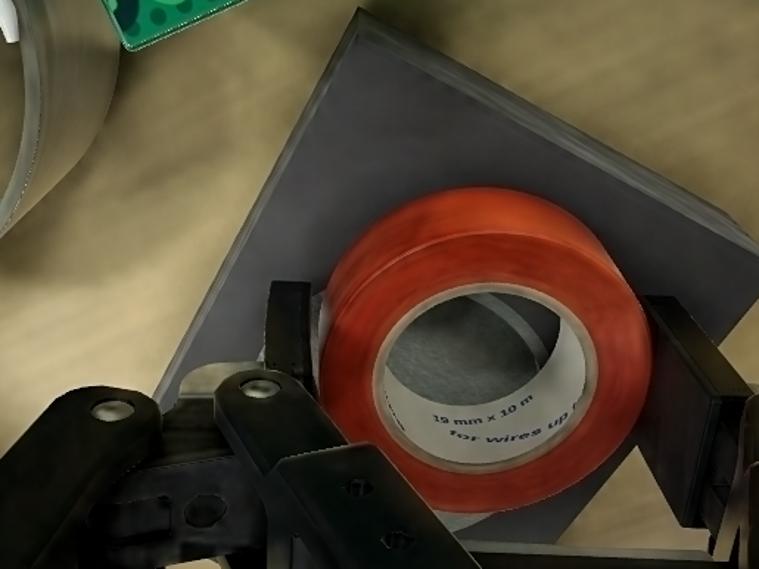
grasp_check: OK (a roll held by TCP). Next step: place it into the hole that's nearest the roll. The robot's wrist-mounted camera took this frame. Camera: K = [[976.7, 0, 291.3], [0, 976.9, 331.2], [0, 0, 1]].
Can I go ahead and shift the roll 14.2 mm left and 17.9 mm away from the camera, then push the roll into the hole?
Not yet. Tilt the roll's back end 2° toward the camera, pivoting on its leading end. Then make that move, and push it straight in.
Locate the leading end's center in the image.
x=468, y=328
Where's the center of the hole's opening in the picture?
x=400, y=415
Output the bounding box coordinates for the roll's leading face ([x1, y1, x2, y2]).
[318, 186, 620, 451]
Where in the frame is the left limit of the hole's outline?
x=260, y=431
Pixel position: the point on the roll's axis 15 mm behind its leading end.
x=480, y=371
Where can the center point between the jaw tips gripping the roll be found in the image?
x=468, y=331
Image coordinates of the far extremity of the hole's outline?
x=417, y=529
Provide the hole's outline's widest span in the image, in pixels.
287 px
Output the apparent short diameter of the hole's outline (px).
245 px
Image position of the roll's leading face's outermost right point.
x=621, y=306
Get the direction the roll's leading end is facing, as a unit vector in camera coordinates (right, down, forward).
[0.03, -0.47, 0.88]
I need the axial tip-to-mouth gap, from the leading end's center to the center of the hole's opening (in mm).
2.6 mm
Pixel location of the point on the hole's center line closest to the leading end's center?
x=401, y=422
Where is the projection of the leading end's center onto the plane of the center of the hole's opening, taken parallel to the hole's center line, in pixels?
x=467, y=322
